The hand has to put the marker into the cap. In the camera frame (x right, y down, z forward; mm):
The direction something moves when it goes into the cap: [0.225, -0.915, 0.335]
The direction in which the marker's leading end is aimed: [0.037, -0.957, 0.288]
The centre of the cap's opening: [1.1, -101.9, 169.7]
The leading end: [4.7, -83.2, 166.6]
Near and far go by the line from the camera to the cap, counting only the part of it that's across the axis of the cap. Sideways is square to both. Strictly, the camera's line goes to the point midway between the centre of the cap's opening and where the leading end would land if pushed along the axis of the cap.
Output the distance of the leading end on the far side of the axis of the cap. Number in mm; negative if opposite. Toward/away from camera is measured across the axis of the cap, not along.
2
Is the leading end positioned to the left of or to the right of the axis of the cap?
right
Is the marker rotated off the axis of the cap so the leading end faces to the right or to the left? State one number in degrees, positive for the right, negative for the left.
-11
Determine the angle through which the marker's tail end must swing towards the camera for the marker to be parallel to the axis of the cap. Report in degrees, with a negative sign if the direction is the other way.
1
